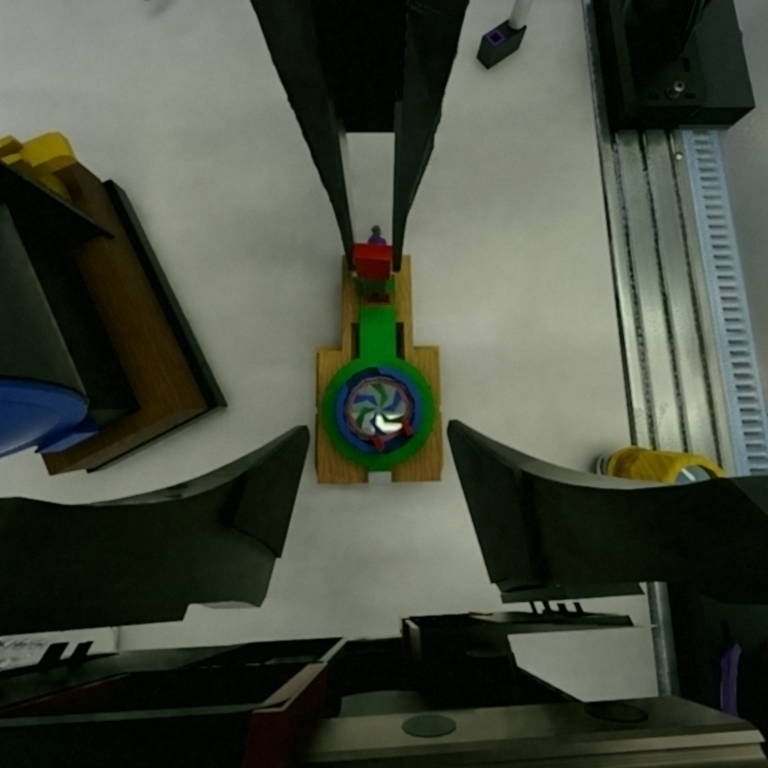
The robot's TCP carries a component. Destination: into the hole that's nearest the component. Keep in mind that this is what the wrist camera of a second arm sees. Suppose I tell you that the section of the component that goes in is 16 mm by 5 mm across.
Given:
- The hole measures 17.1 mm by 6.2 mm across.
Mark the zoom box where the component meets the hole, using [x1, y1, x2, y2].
[330, 230, 430, 330]
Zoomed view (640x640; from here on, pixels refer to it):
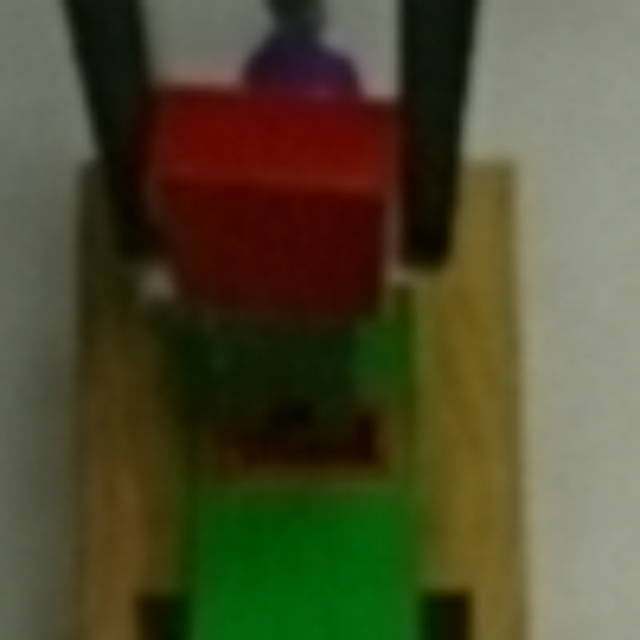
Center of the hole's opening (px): (301, 439)
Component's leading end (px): (294, 431)
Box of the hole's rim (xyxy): [229, 413, 374, 466]
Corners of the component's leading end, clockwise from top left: (236, 413), (354, 422), (352, 448), (233, 439)
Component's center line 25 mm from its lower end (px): (285, 311)
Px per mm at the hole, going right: 8.2
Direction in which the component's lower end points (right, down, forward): [0.00, 0.15, 0.99]
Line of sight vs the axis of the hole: 25°
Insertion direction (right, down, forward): [-0.02, 0.11, 0.99]
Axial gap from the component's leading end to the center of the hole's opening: 2 mm
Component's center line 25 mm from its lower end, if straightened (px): (290, 321)
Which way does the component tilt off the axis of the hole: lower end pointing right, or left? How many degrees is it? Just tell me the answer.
1° right
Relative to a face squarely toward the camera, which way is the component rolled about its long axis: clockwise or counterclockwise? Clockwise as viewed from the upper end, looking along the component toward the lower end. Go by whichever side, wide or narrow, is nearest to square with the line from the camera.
Clockwise
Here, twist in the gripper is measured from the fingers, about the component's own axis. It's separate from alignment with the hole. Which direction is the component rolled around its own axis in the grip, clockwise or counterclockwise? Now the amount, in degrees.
5° clockwise
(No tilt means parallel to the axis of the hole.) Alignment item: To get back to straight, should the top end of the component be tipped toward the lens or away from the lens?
The top end should be tipped 2° toward the lens.
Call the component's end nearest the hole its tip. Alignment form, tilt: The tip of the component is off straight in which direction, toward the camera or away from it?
The tip is off straight by 2° toward the camera.
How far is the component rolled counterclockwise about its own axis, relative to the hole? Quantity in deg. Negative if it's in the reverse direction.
-6
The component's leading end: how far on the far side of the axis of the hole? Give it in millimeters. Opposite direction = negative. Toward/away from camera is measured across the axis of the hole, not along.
0
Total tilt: 3°
